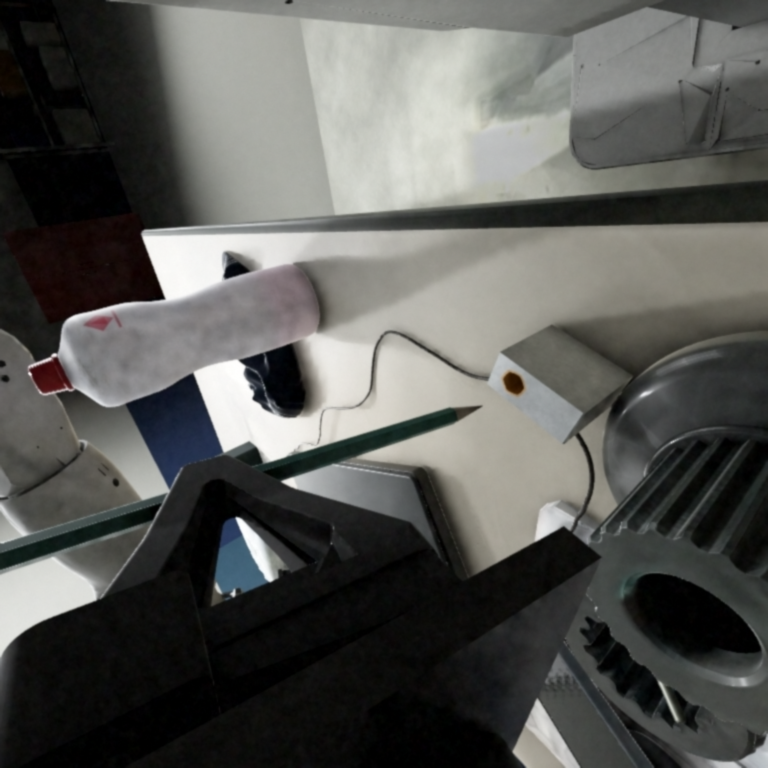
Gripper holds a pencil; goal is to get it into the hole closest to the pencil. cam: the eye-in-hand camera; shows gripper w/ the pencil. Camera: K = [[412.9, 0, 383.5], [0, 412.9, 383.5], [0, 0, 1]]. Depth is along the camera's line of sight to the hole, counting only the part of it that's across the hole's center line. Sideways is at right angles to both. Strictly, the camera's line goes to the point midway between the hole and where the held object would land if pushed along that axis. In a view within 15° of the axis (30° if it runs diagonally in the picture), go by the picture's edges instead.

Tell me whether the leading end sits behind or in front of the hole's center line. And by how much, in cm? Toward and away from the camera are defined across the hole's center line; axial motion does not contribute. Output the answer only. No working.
0.83 cm in front

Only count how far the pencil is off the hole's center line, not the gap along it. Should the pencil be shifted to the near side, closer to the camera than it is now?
No

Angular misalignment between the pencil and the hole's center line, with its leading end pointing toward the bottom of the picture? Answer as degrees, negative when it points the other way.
10

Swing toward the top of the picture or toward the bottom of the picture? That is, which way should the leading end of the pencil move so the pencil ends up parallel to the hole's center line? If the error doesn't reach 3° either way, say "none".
up

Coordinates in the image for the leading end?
x=482, y=405

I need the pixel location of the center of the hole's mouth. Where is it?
x=513, y=383

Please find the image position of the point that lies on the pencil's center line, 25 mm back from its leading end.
x=439, y=419

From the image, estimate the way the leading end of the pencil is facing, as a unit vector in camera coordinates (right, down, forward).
[0.84, -0.20, 0.50]

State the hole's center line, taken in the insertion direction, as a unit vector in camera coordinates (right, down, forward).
[0.77, -0.37, 0.51]

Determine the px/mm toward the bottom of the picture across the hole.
2.0

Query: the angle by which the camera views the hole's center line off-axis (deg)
44

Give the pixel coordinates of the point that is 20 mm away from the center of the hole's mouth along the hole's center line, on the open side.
x=487, y=398

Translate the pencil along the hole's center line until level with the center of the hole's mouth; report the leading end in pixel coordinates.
x=525, y=379
